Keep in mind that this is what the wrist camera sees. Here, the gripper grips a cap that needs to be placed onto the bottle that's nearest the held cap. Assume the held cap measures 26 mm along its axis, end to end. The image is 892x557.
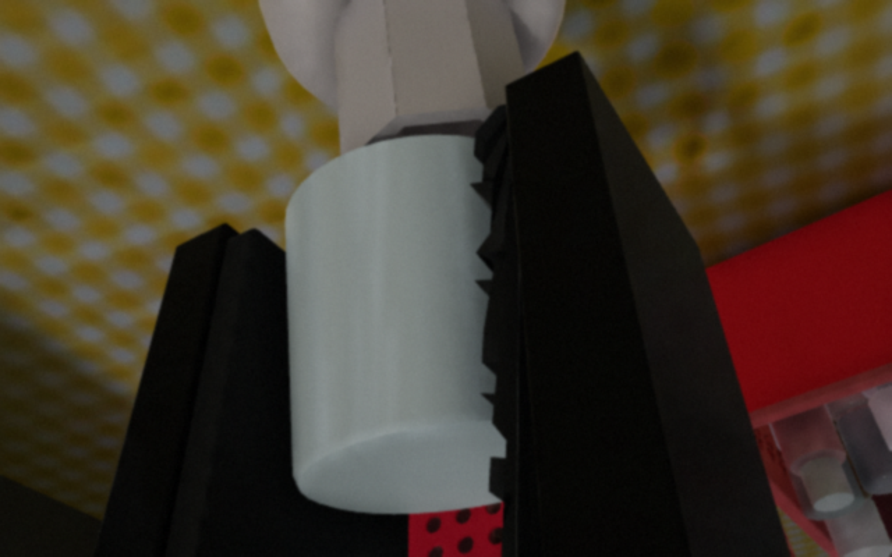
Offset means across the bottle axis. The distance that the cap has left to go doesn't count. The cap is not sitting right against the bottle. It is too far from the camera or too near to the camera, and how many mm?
Too far from the camera, by 2 mm.
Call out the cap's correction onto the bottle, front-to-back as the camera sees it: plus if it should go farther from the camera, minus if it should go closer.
-2 mm
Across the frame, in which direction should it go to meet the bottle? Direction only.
right
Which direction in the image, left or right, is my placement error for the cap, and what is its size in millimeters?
Left, 3 mm
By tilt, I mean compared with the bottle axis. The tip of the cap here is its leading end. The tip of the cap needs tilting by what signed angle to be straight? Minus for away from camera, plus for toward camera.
-8°
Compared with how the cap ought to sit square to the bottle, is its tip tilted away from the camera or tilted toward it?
Toward it
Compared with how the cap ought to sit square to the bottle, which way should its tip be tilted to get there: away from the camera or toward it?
Away from the camera
